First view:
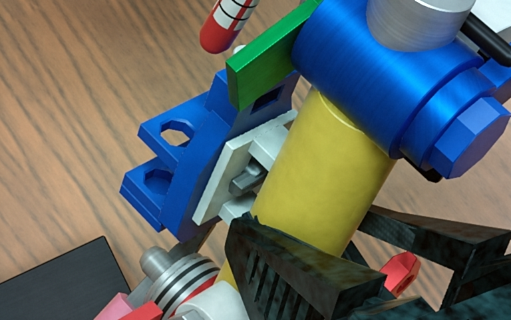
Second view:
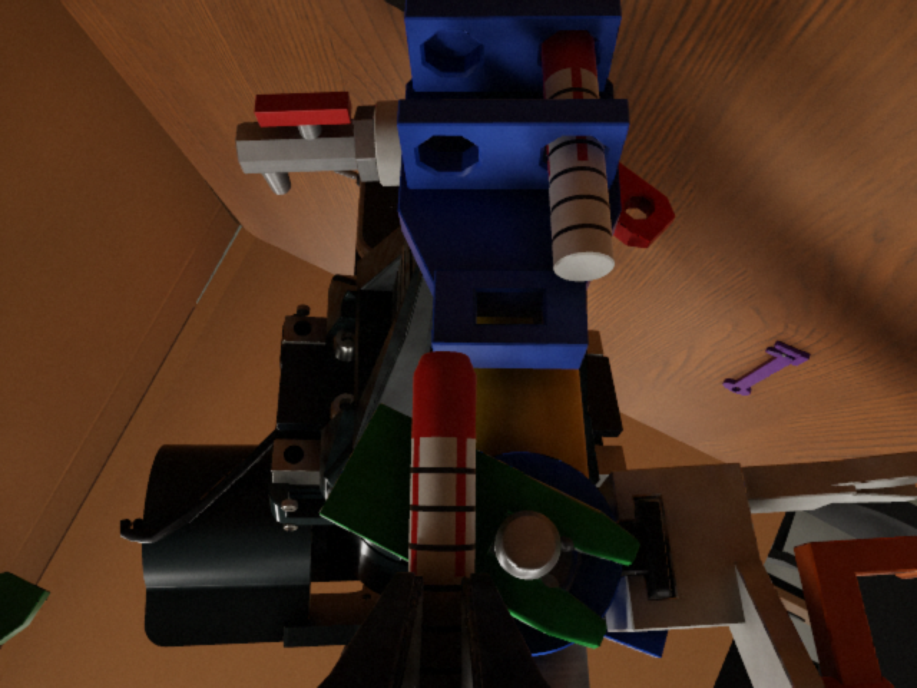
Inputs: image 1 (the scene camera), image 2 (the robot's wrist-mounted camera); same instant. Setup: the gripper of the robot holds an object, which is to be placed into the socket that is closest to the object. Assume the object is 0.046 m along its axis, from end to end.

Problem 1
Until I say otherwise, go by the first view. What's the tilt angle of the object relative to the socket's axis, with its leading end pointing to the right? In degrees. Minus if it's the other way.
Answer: -8

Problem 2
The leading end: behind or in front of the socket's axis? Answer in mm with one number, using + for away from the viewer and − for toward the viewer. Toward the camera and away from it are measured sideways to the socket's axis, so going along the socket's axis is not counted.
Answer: 0.0

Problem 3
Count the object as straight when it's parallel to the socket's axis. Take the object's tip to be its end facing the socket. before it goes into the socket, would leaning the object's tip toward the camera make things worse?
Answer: no

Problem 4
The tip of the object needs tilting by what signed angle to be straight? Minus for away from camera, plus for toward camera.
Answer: +6°

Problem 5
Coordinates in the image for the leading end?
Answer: (211, 44)

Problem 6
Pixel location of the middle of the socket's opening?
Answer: (178, 132)

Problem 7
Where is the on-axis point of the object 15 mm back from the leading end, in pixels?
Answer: (233, 8)

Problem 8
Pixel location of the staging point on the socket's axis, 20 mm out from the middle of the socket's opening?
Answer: (196, 82)

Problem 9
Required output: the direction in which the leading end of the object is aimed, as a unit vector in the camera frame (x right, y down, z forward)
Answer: [-0.40, 0.52, 0.75]

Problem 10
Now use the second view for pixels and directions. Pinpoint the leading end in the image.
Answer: (445, 354)

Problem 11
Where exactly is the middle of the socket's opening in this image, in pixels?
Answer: (448, 156)

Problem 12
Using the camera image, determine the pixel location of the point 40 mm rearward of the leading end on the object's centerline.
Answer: (440, 651)

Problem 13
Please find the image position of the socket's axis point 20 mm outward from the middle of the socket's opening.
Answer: (446, 267)

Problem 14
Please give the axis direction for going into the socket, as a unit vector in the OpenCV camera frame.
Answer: [0.01, -0.93, 0.37]

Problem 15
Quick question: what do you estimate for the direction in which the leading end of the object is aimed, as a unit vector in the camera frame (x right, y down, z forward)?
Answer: [0.01, -0.98, 0.19]

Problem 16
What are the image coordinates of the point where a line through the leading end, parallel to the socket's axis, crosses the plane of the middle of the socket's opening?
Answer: (448, 156)

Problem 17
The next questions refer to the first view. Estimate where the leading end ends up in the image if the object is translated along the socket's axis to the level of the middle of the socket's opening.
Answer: (178, 132)

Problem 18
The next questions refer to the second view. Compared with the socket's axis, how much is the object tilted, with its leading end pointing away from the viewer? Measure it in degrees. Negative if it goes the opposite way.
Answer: -10
